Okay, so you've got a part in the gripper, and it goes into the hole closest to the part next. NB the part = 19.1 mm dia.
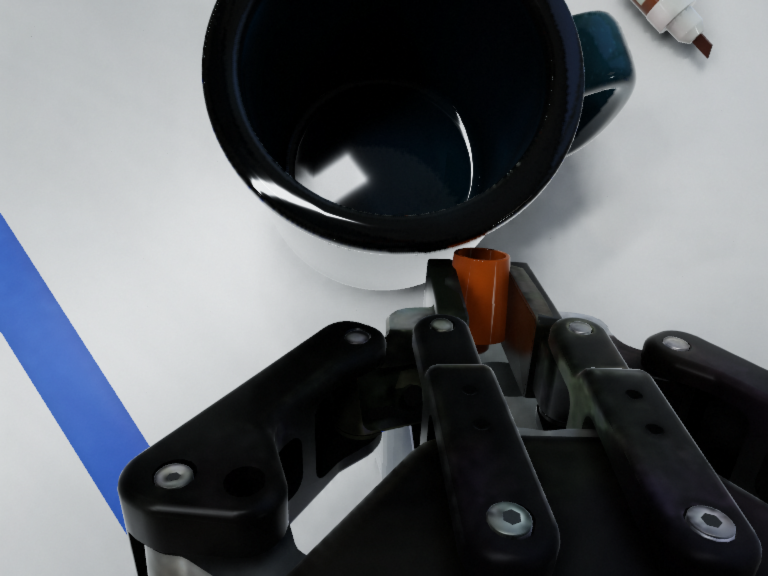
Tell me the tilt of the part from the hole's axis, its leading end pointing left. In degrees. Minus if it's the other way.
1

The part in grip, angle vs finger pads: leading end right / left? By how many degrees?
left, 1 deg

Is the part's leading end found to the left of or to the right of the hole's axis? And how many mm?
left, 9 mm

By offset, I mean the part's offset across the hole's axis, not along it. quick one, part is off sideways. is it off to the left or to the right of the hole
to the left

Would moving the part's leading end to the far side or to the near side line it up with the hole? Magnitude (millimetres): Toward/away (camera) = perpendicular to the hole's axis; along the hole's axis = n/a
near side, 2 mm

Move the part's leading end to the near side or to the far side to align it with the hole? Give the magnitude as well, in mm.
near side, 2 mm
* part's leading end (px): (472, 349)
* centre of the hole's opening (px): (503, 378)
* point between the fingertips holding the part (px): (473, 292)
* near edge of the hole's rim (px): (503, 396)
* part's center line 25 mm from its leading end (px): (480, 266)
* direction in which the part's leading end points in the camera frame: [-0.05, 0.95, 0.30]
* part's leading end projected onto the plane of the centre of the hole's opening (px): (470, 370)
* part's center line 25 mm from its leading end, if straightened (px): (478, 266)
